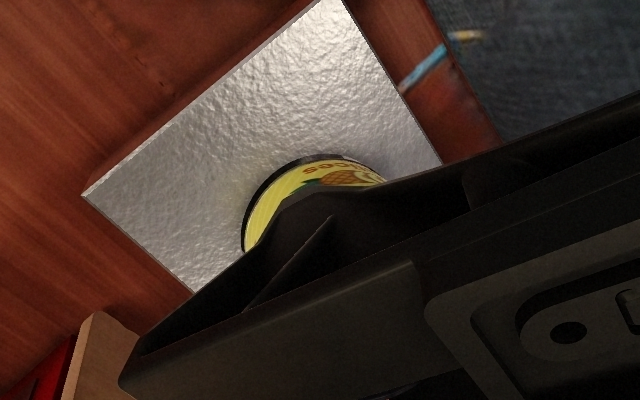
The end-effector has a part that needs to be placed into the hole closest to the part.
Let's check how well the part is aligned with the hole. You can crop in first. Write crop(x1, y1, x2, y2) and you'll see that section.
crop(180, 100, 460, 380)
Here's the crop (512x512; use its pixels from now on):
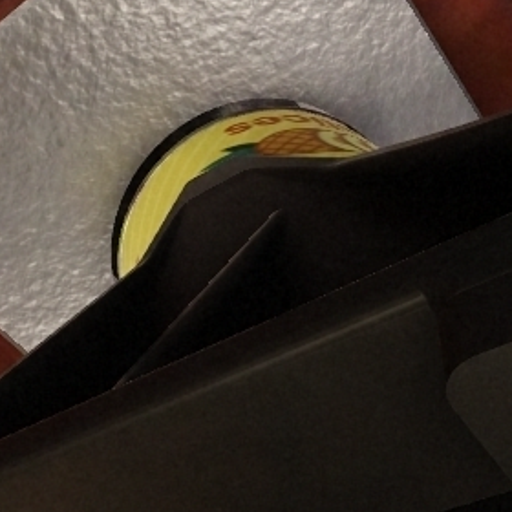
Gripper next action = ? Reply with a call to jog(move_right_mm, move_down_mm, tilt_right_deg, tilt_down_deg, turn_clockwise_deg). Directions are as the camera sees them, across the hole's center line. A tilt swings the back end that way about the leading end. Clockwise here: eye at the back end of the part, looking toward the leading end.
jog(0.3, 0.4, 3, -2, 0)
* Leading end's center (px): [267, 250]
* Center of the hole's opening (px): [257, 241]
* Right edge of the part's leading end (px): [402, 235]
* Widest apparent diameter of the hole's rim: 293 px
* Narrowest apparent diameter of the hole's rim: 255 px
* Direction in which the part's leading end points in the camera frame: [-0.28, -0.32, 0.91]
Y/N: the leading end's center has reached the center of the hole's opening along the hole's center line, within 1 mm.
No
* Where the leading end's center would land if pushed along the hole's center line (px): [256, 239]
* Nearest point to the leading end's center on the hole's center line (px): [268, 252]
